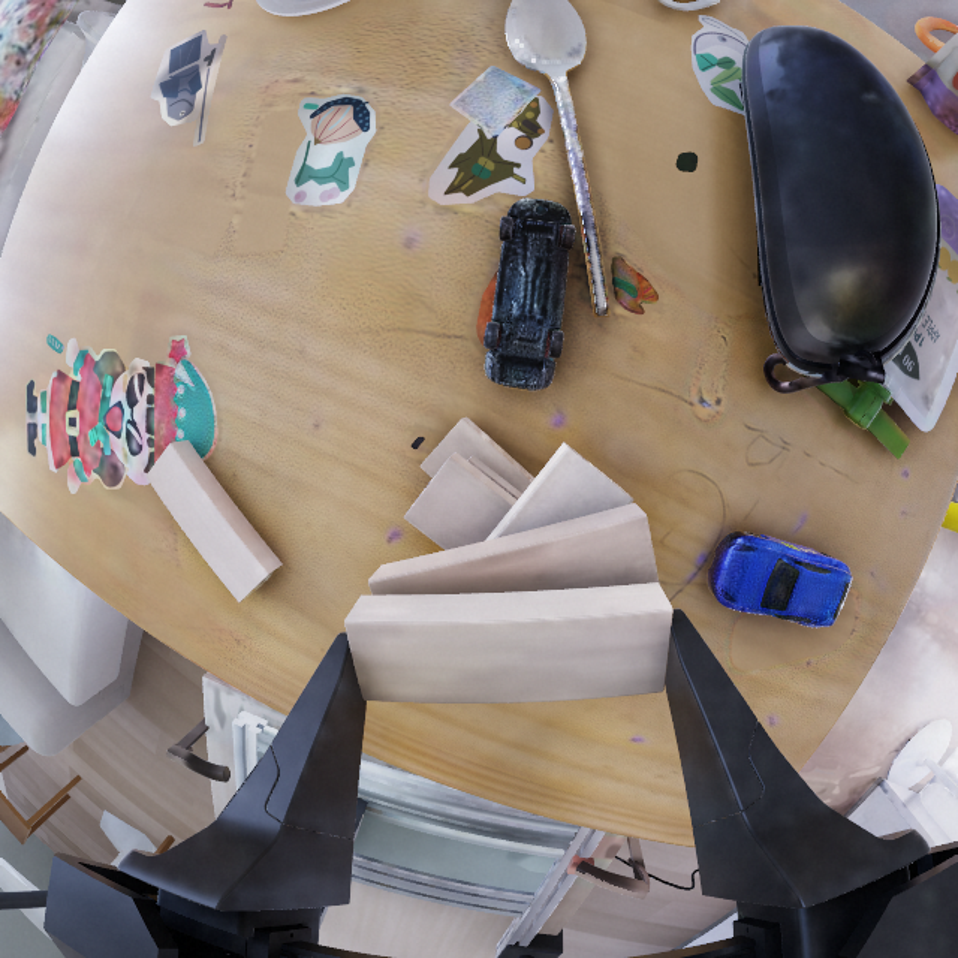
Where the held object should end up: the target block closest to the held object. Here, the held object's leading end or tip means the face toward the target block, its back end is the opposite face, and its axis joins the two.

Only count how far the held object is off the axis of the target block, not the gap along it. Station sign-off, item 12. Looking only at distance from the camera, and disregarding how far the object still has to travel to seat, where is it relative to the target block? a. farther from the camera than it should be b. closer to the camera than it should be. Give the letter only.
a
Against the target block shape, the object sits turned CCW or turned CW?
CW
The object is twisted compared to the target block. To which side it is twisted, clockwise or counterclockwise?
Clockwise
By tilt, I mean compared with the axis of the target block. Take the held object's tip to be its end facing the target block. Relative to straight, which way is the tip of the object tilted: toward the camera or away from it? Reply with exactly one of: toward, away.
toward
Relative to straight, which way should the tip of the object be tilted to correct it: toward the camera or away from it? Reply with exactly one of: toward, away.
away
